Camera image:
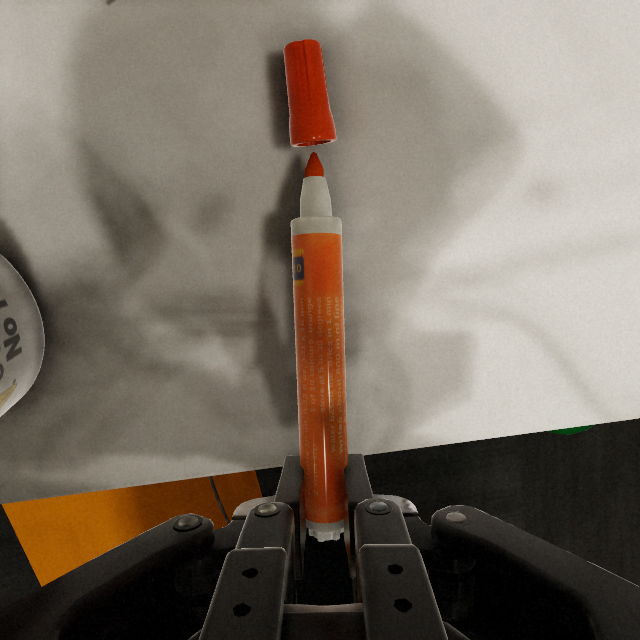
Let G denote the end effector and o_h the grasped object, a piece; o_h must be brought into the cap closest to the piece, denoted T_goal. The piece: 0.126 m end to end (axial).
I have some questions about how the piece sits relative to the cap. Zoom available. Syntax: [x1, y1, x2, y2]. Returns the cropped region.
[270, 130, 380, 240]
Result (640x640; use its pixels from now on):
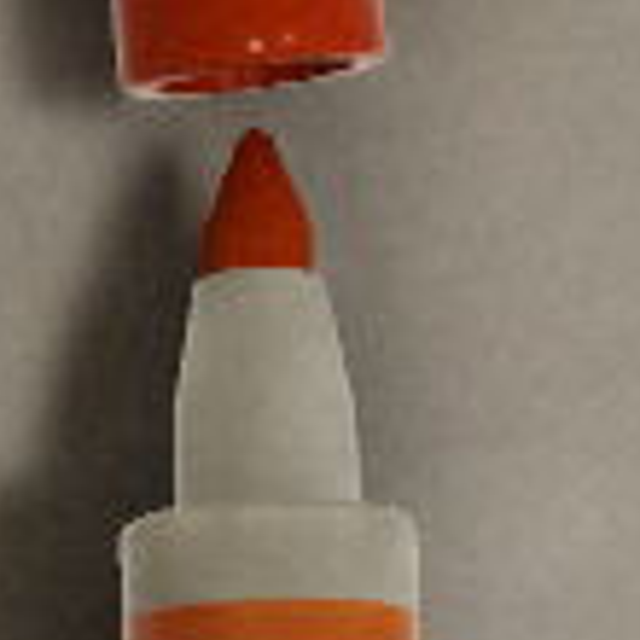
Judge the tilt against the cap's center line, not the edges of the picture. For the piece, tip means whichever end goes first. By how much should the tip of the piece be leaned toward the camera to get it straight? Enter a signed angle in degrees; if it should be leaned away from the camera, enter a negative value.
13°
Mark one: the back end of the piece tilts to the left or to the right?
left
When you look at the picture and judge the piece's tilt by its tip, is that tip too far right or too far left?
The tip is too far right.
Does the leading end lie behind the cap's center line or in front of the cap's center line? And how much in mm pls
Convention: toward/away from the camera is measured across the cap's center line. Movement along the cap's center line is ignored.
Hard to tell from this view: probably between 6.0 mm in front and 7.0 mm behind. I'd look again from closer, or from another side.
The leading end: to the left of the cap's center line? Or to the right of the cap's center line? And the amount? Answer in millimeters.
Left, 0.4 mm
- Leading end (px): [254, 127]
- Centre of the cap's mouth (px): [254, 77]
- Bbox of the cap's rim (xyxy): [154, 59, 356, 94]
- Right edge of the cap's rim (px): [356, 63]
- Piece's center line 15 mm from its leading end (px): [263, 402]
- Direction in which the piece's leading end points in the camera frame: [-0.03, -1.00, -0.05]
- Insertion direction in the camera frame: [-0.12, -0.95, -0.28]
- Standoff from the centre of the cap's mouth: 2.5 mm
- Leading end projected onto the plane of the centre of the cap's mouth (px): [248, 77]
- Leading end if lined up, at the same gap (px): [260, 126]
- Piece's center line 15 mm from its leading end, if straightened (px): [288, 406]
